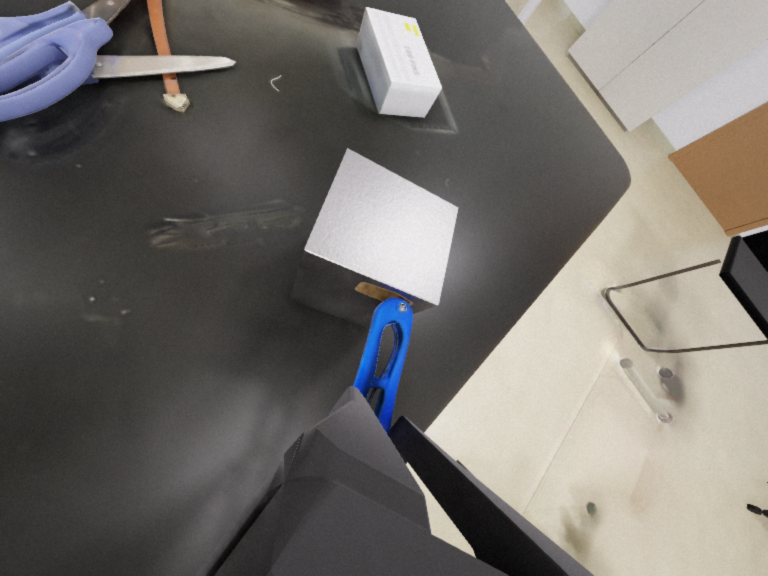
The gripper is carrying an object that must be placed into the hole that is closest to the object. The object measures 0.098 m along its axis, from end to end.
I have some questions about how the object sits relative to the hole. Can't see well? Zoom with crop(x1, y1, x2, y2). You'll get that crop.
crop(300, 250, 470, 420)
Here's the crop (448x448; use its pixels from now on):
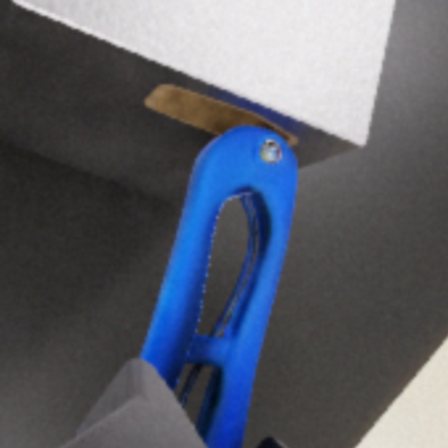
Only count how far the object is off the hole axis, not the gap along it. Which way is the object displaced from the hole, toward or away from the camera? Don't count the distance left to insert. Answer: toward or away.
toward
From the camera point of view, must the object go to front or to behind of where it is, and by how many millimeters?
To behind, 2.8 mm
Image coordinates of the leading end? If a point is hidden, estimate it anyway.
(259, 131)
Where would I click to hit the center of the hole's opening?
(223, 120)
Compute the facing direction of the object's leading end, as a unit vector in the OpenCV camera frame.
[0.26, -0.91, 0.34]
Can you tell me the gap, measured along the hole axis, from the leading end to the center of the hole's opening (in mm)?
1.3 mm
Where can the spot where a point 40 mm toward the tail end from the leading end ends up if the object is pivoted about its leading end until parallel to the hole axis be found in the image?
(197, 365)
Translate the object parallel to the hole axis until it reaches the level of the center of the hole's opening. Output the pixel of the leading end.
(260, 124)
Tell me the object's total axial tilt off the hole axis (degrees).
2 degrees
